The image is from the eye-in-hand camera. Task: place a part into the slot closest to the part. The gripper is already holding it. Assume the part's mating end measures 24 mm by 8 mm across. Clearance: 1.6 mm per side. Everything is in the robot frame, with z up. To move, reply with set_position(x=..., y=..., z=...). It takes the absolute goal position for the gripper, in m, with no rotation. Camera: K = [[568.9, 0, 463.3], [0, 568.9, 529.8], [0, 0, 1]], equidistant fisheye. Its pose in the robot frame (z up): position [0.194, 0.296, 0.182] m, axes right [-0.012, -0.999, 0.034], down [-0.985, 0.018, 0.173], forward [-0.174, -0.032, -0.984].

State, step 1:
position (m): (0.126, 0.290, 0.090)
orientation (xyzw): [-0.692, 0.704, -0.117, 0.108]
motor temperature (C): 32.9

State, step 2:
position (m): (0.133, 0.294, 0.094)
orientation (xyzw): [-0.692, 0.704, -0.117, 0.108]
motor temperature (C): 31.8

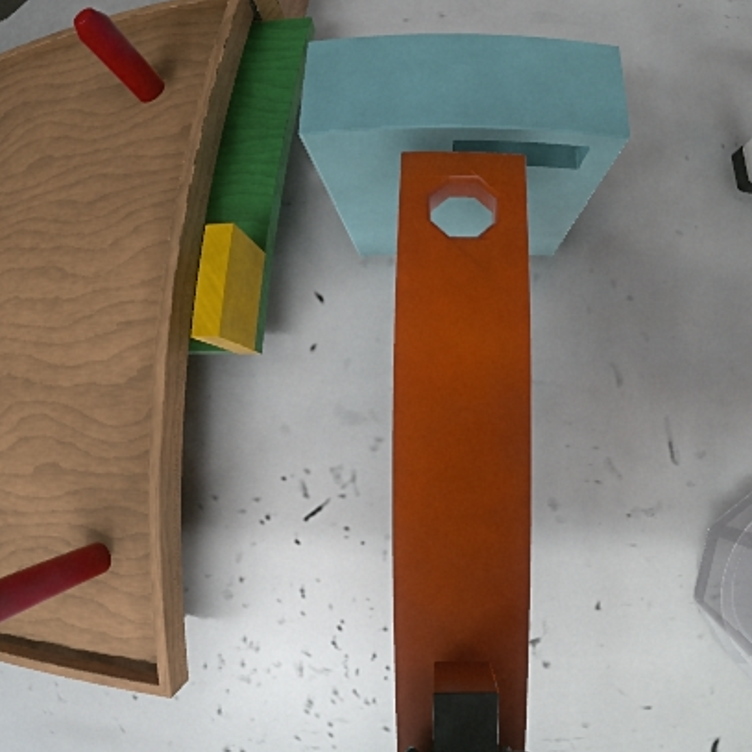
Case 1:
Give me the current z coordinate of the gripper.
0.094 m
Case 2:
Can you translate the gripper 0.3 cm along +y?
set_position(x=0.133, y=0.297, z=0.094)
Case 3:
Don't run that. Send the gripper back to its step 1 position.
set_position(x=0.126, y=0.290, z=0.090)
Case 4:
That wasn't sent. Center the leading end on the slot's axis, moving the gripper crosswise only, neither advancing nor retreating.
set_position(x=0.133, y=0.282, z=0.092)
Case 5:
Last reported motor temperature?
31.8 C
